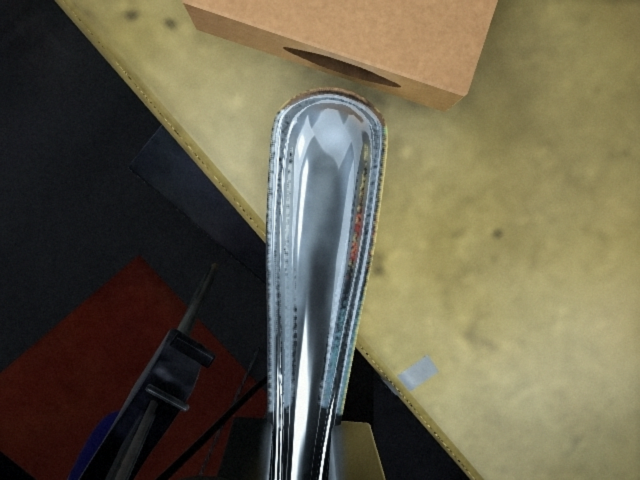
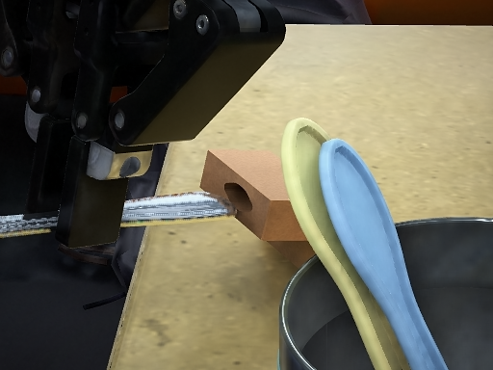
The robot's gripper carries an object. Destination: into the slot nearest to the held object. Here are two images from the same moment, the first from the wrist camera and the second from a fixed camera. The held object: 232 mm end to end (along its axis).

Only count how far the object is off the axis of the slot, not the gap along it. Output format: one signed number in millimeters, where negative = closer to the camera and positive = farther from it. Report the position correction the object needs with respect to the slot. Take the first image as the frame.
-2.7
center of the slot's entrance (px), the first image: [342, 67]
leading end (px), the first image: [334, 87]
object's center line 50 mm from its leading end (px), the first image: [308, 365]
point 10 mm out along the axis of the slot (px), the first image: [324, 121]
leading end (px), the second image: [228, 203]
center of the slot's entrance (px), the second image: [238, 197]
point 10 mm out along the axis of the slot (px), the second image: [214, 196]
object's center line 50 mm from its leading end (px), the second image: [121, 214]
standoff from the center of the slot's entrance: 3.2 mm
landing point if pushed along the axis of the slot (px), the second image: [236, 203]
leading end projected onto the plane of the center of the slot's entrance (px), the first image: [340, 70]
